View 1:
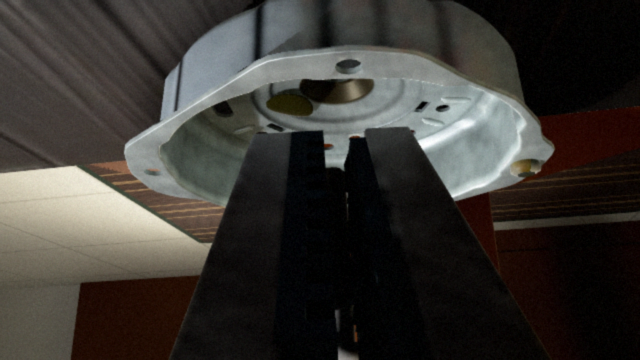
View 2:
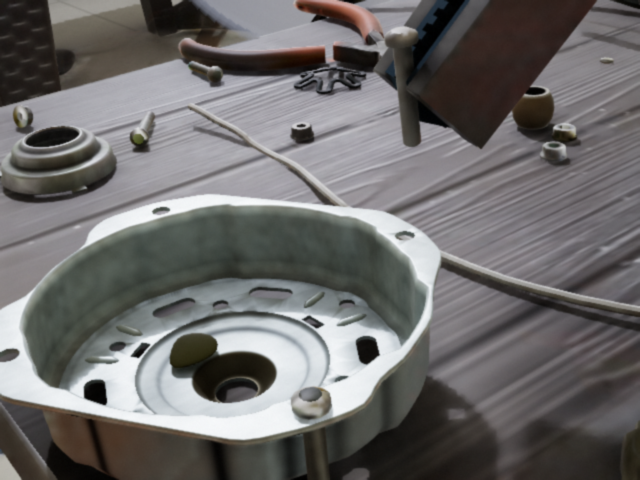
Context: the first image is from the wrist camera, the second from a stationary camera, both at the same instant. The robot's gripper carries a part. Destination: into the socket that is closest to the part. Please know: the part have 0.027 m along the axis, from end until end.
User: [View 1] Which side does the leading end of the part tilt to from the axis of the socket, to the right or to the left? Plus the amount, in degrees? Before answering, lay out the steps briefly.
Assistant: Leading end at (331, 169)
20 mm back along its center line: (338, 307)
If it were straight, that would be at (335, 306)
The difference has a component of 2.5 px to the right
At about 7.25 px/mm, that's 2.5 / 7.25 = 0.3 mm
Its tail end leans asin(0.3 / 20) = 1° that way, so its leading end points to the left
Answer: left, 1 degree
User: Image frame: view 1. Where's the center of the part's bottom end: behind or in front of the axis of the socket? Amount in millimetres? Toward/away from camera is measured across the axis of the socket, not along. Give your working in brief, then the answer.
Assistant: View 1: leading end at (331, 169), socket at (349, 66)
View 2: leading end at (412, 144), socket at (404, 235)
Let g be the gap along the axis, d the offset away from view 1's camera, and s the offset to the right in view 1
s ≈ -3.5 mm
In view 1 it looks 14.9 mm out along the axis: 0.85 g + 0.53 d + 0.01 s = 14.9
In view 2 it looks 2.4 mm across the axis (right is positive): -0.84 d + 0.54 s = 2.4
Solving: g = 20.8 mm, d = -5.1 mm
Answer: in front, 5.1 mm
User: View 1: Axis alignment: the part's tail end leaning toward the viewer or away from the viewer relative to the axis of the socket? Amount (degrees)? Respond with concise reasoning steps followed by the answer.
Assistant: If it were straight, the part would be seen about 68° from end-on
It's seen about 74° from end-on
Its tail end leans 74 - 68 = 6° away from the viewer, so its leading end points toward the viewer
Answer: away, 6 degrees
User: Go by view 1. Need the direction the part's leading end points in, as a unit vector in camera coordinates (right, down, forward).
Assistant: [-0.04, -0.96, 0.27]
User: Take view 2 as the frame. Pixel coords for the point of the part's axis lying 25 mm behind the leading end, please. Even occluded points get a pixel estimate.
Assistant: (401, 41)
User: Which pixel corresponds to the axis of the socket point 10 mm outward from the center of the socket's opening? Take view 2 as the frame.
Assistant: (403, 197)
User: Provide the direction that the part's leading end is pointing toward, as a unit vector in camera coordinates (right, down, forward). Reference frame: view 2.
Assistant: [0.15, 0.84, 0.53]
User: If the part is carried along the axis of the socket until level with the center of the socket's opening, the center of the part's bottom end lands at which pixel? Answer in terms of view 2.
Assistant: (414, 224)
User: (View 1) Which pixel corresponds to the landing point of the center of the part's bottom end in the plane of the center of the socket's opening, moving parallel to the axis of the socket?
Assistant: (327, 51)
